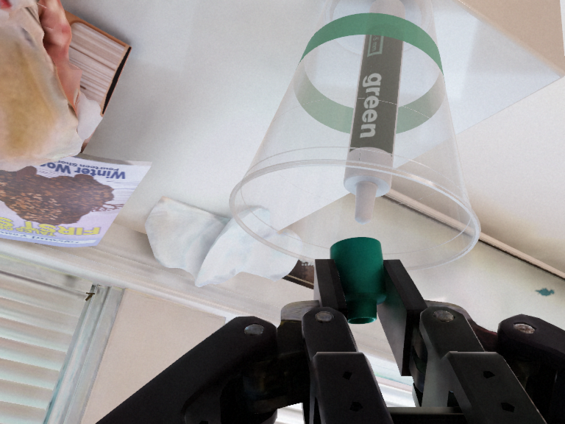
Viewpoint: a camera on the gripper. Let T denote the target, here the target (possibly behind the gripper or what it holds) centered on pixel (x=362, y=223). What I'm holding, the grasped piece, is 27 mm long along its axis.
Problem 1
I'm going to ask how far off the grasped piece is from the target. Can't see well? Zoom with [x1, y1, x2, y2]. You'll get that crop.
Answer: [280, 170, 430, 320]
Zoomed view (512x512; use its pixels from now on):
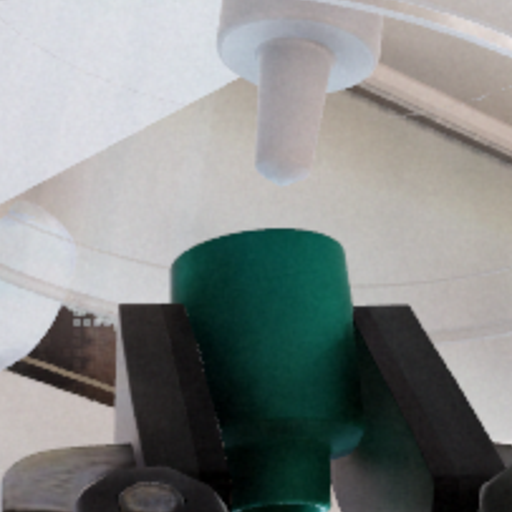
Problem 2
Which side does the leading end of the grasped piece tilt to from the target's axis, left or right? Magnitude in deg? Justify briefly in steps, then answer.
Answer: Leading end at [255, 257]
20 mm back along its center line: [271, 442]
If it were straight, that would be at [232, 441]
The difference has a component of 38.5 px right
At about 10.19 px/mm, that's 38.5 / 10.19 = 3.8 mm
Its tail end leans asin(3.8 / 20) = 11° that way, so its leading end points left
So: left, 11°
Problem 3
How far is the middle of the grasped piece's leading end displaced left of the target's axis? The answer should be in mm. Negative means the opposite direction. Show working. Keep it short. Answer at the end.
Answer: Leading end at [255, 257], target at [281, 181]
Gap along the axis ≈ 9.0 mm
Pushed straight on, it lands at [265, 180]
Its miss has a component of 15.4 px left
Scale that way ≈ 9.46 px/mm
Offset = 15.4 / 9.46 = 1.6 mm
So: +1.6
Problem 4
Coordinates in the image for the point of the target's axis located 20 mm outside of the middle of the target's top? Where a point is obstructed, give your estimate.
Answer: [259, 357]
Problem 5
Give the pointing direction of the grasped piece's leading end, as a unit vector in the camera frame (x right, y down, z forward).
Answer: [-0.01, -0.89, 0.45]
